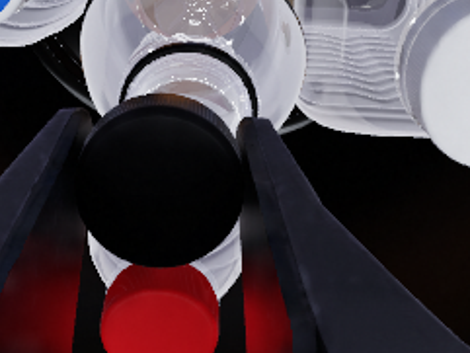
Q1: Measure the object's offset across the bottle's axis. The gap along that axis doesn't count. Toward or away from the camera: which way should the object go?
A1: Toward the camera
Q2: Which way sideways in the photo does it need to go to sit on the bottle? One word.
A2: right
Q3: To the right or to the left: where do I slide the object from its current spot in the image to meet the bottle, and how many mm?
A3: To the right, 3.8 mm
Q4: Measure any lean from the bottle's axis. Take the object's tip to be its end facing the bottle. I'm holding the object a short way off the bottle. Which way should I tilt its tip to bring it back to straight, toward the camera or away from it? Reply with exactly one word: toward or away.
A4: toward
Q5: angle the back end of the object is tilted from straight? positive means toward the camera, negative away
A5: +8°
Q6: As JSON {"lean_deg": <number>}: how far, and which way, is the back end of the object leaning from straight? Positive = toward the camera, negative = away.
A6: {"lean_deg": 8}
